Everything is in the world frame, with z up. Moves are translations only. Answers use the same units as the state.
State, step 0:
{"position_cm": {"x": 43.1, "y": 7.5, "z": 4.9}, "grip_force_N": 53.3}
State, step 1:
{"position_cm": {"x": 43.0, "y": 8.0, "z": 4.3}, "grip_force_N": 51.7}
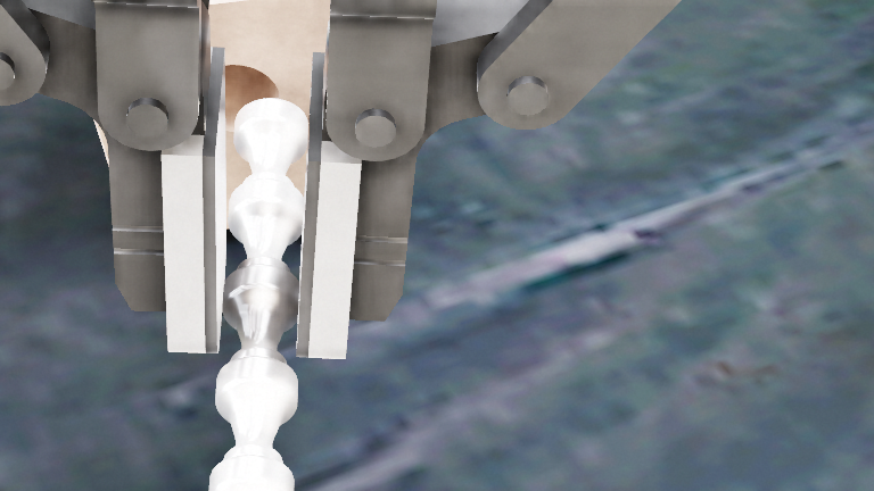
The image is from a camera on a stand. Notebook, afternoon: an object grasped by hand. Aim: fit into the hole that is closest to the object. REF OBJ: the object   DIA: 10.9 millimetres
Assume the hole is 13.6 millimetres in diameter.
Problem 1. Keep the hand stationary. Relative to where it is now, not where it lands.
{"x": 0.0, "y": 0.0, "z": 0.0}
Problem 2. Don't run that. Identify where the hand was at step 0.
{"x": 43.1, "y": 7.5, "z": 4.9}
